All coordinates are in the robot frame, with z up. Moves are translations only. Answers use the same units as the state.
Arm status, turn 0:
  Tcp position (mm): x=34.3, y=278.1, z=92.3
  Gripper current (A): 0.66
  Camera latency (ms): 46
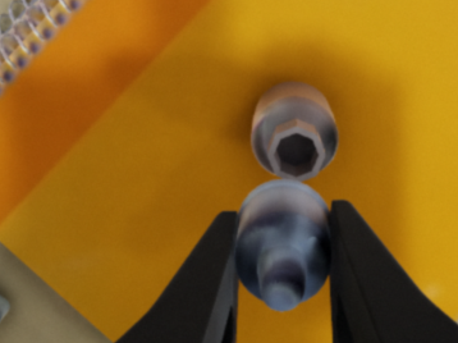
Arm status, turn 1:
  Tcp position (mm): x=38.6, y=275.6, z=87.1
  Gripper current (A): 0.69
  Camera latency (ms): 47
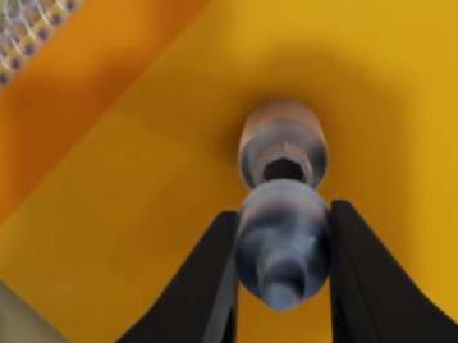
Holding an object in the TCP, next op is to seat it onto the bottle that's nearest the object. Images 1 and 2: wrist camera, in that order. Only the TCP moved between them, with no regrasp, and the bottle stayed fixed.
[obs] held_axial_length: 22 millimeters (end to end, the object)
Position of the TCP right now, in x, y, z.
x=38.6, y=275.6, z=87.1

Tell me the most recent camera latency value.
47 ms
